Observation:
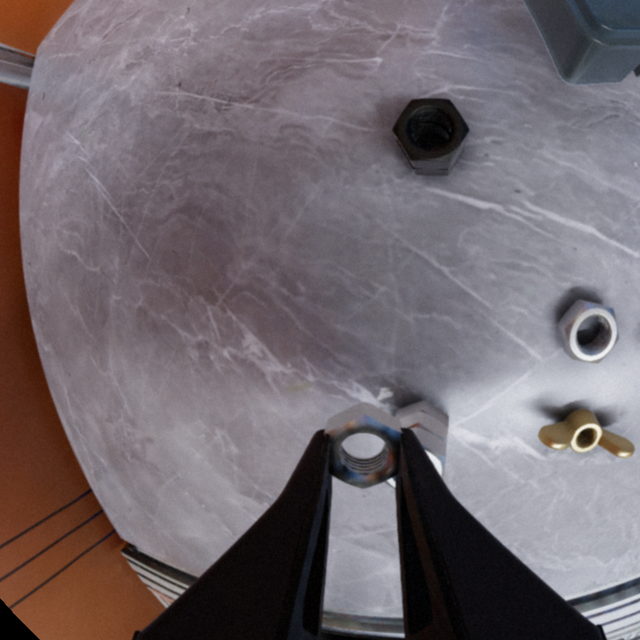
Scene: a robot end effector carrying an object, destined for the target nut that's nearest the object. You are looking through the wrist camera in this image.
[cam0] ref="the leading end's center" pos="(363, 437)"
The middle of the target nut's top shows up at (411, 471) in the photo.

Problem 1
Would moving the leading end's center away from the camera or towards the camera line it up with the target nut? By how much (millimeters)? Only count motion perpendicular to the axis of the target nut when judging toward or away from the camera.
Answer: away, 14.6 mm
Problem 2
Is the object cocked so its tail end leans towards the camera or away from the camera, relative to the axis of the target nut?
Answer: towards
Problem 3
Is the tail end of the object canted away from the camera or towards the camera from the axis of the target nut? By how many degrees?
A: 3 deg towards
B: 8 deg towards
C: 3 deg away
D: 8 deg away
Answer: B
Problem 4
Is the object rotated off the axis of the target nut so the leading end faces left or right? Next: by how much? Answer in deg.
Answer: left, 14 deg
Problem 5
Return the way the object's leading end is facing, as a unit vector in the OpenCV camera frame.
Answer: [-0.03, -0.02, 1.00]
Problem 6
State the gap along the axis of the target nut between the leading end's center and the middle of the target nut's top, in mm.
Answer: 8.8 mm
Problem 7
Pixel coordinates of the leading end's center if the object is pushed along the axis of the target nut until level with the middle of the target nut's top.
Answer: (369, 424)
